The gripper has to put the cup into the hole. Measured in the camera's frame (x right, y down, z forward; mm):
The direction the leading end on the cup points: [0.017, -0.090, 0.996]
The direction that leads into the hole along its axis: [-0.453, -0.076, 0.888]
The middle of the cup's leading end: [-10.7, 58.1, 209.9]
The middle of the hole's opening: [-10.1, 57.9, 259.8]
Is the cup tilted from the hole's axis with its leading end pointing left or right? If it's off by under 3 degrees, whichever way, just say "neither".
right

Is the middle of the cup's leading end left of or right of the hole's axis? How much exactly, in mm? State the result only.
23 mm left

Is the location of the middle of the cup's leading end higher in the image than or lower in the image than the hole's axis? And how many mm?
4 mm higher
